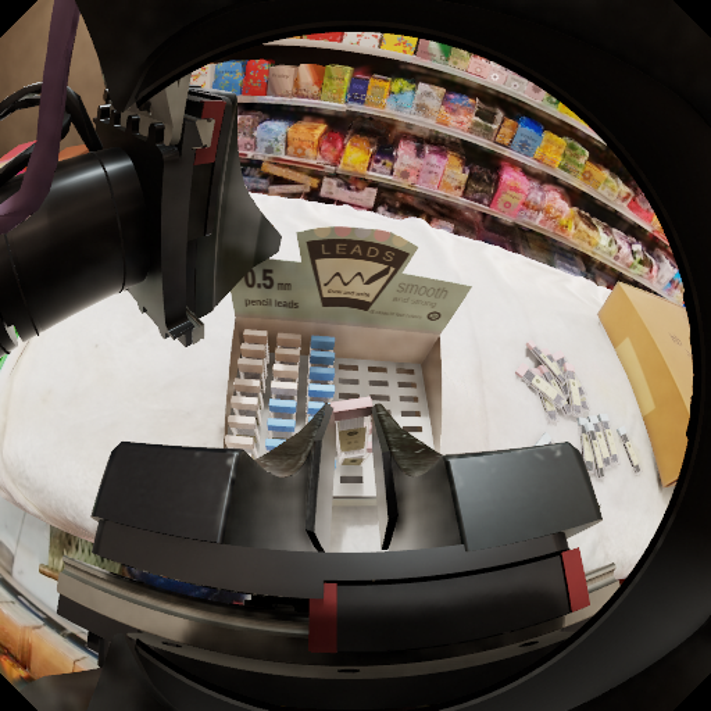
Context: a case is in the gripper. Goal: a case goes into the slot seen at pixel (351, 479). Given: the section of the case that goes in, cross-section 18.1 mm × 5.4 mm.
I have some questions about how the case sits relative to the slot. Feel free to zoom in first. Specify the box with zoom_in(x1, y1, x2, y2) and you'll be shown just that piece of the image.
zoom_in(270, 380, 410, 520)
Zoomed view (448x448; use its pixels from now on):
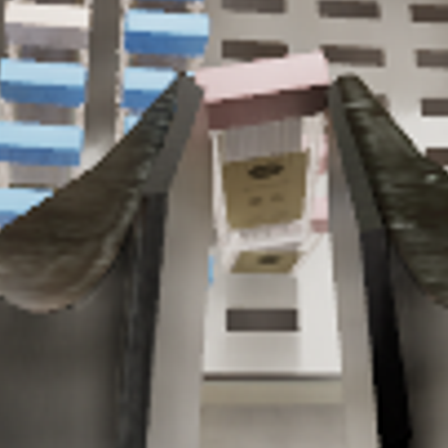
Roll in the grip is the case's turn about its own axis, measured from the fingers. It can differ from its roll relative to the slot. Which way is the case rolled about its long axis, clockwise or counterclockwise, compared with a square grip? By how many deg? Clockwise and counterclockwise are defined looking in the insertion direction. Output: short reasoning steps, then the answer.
Across its bottom, its midline runs from [219, 242] to [308, 228]
Square in the fingers, that would run from [218, 235] to [309, 234]
So it's rolled about 9° counterclockwise
Answer: Counterclockwise, 9 deg
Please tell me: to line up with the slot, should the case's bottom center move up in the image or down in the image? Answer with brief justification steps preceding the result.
Bottom at [263, 235], slot at [262, 319]
Gap along the axis ≈ 39.1 mm
Pushed straight in, it lands at [235, 285]
Its miss has a component of 33.2 px up in the image
Scale that way ≈ 4.13 px/mm
Offset = 33.2 / 4.13 = 8.0 mm
Answer: Down
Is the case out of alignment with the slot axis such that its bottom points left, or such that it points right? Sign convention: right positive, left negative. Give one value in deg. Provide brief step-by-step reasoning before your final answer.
Bottom at [263, 235]
50 mm back along its center line: [262, 141]
If it were straight, that would be at [318, 140]
The difference has a component of 54.5 px left
At about 6.28 px/mm, that's 54.5 / 6.28 = 8.7 mm
Its back end leans asin(8.7 / 50) = 10° that way, so its bottom points right
Answer: 10
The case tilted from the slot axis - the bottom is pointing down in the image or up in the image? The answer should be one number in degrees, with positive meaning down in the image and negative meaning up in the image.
-1
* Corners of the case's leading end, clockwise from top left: [217, 229], [305, 215], [310, 240], [221, 255]
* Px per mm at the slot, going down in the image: 4.2
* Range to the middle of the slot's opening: 24.8 cm
